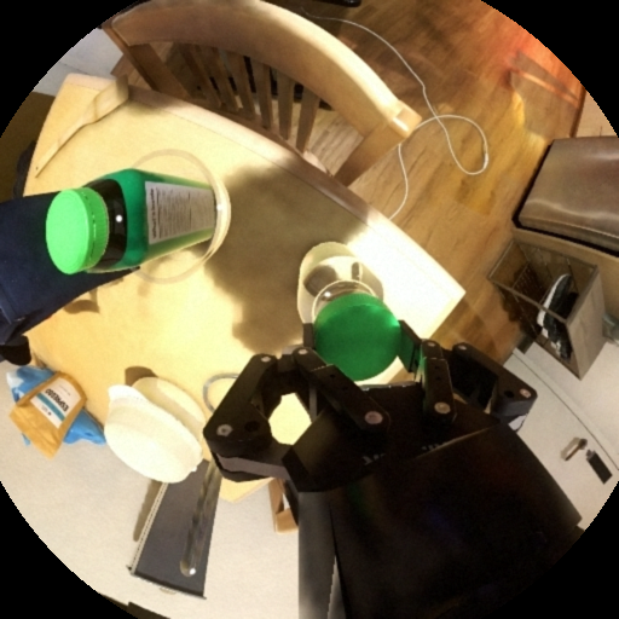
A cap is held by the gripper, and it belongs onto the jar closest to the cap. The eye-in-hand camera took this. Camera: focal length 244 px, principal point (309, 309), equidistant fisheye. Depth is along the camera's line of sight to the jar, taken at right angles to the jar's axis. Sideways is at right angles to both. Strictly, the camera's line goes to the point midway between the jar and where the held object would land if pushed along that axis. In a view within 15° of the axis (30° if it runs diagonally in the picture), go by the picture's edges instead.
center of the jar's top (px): (346, 314)
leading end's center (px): (354, 334)
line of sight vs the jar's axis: 25.9 deg
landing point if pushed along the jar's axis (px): (348, 317)
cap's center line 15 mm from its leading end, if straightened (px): (358, 345)

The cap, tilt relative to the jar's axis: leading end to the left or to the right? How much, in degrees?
left, 1.0 deg

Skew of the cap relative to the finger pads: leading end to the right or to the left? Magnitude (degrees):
left, 0.5 deg

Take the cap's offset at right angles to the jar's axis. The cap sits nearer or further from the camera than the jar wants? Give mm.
Further, 3.3 mm.

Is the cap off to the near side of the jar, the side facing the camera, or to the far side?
far

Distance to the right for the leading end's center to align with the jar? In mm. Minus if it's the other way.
-0.3
